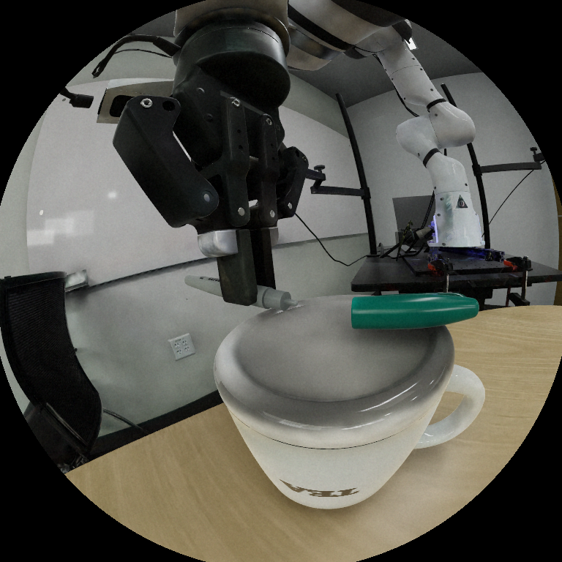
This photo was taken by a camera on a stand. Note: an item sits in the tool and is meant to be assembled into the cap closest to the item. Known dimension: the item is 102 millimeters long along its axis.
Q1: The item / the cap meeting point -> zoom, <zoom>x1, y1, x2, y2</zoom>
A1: <zoom>210, 220, 380, 390</zoom>
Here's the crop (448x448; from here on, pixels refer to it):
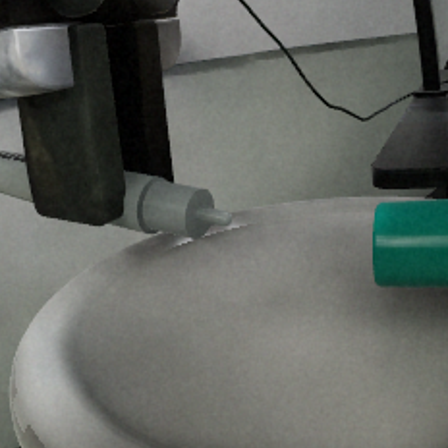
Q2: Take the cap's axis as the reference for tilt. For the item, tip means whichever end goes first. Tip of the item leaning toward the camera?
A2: Yes
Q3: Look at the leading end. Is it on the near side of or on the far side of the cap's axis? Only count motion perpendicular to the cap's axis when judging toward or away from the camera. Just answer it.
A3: far side
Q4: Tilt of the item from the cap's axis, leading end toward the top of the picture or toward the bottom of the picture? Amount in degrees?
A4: 10 degrees down
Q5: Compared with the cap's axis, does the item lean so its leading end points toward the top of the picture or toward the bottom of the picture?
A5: down
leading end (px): (231,220)
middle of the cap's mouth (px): (378,244)
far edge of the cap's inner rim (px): (383,243)
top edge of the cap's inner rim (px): (378,207)
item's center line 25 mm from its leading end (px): (124,198)
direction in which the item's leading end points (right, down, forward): [0.81, 0.11, -0.57]
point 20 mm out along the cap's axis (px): (252,244)
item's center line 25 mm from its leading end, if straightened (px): (115,219)
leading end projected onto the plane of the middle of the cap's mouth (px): (384,218)
